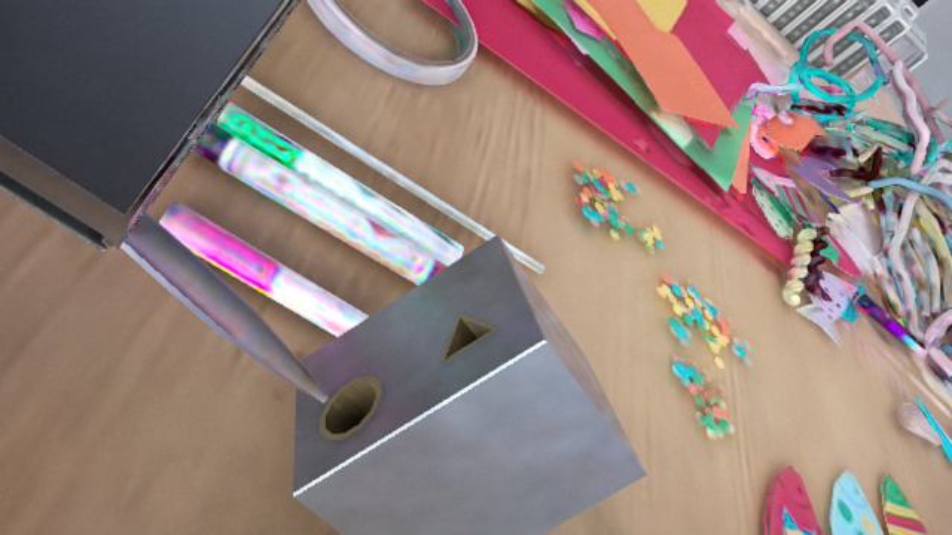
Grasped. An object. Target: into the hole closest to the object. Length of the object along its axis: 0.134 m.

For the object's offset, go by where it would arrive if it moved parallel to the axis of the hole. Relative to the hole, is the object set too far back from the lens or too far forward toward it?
Too far forward toward the lens, 1.5 mm.
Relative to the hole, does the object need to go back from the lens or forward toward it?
Back from the lens, 1.5 mm.
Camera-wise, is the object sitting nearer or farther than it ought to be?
nearer
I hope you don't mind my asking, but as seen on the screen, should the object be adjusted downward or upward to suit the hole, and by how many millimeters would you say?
Upward, 2.1 mm
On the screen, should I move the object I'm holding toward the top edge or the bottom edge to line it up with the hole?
top
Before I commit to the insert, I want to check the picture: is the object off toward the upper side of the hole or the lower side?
It's off toward the lower side in the picture.
